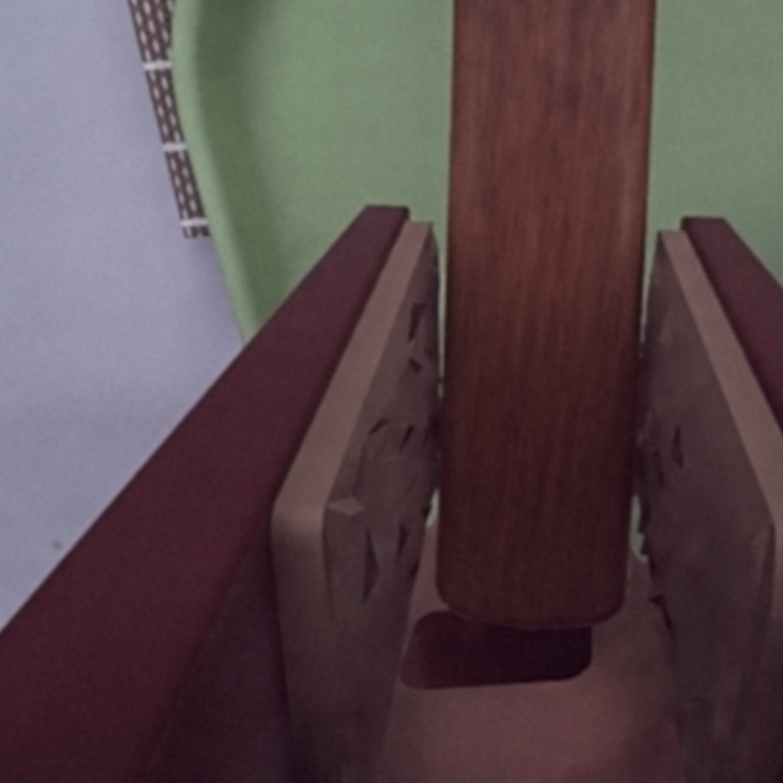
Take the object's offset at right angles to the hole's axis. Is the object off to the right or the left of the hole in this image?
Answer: The right
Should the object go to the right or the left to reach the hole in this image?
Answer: The left
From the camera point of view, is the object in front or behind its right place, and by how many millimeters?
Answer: In front, 4.7 mm
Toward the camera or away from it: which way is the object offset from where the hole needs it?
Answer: Toward
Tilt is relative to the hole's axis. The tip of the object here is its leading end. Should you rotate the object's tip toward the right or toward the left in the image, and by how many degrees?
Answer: Toward the right, 11°
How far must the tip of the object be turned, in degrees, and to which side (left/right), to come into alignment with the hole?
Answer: 11 degrees, right
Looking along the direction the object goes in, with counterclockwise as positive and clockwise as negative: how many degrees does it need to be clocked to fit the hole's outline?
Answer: -4°
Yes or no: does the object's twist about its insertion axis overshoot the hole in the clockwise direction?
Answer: No
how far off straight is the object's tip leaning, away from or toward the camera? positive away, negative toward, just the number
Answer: -5°
